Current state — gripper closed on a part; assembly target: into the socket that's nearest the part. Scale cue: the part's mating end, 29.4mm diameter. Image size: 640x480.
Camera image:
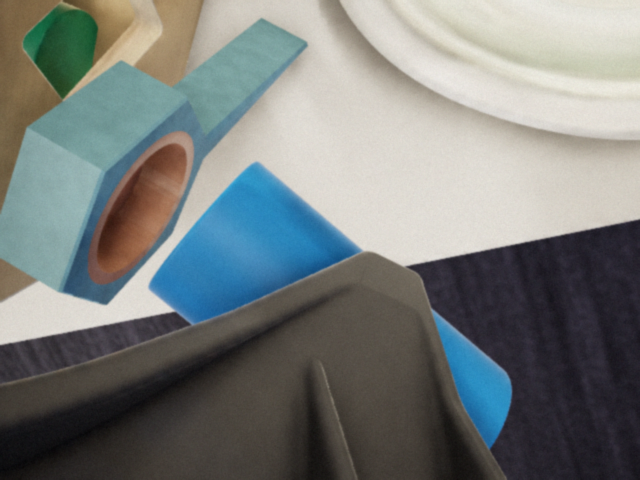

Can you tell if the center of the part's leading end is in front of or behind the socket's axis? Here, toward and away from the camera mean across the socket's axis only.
in front
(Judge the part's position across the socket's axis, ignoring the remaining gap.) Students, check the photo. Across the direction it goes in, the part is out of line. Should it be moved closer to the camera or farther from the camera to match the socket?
Farther
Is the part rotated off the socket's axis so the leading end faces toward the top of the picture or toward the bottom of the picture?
up
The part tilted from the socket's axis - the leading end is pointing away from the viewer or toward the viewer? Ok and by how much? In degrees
toward, 12°
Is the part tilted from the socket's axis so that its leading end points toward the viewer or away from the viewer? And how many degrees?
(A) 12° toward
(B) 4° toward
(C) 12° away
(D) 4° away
A
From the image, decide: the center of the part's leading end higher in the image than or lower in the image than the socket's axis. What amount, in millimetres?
higher, 3 mm
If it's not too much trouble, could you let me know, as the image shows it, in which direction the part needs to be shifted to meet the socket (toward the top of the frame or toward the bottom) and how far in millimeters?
Toward the bottom of the frame, 3 mm
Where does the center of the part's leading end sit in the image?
[202, 223]
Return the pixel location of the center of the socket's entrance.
[145, 208]
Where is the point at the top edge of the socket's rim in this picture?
[182, 146]
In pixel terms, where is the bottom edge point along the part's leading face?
[147, 287]
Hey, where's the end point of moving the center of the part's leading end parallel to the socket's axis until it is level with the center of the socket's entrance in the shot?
[117, 174]
